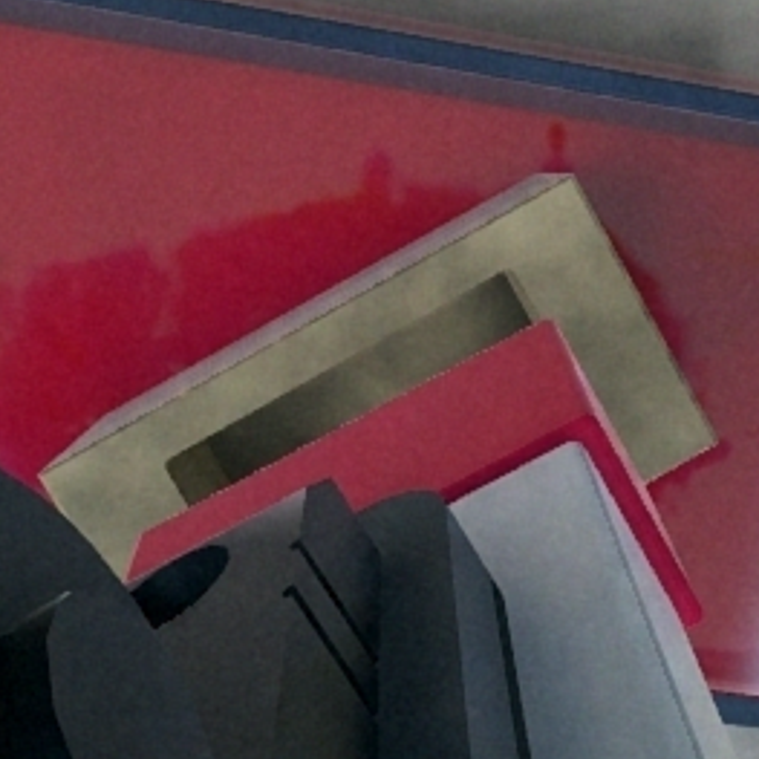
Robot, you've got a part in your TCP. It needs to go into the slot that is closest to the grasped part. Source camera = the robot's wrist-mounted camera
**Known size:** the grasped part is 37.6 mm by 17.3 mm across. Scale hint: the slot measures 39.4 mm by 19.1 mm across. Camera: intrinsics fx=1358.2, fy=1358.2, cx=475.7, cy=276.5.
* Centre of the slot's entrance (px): [385, 447]
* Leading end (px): [394, 510]
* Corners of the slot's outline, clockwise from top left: [161, 462], [511, 265], [603, 431], [259, 626]
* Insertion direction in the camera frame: [-0.07, -0.08, 0.99]
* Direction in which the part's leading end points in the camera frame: [-0.08, -0.28, 0.96]
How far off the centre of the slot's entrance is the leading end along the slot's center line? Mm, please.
Can't tell exactly when looking along the axis: probably 21 to 36 mm. A look from the side would help.
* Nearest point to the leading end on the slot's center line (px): [385, 509]
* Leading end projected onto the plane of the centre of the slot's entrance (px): [391, 447]
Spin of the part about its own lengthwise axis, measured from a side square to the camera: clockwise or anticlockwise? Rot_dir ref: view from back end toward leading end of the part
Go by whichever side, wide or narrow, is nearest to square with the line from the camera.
Anticlockwise
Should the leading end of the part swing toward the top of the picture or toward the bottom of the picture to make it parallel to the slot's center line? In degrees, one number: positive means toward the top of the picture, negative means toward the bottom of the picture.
-11.7
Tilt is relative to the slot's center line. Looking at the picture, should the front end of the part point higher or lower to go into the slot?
lower
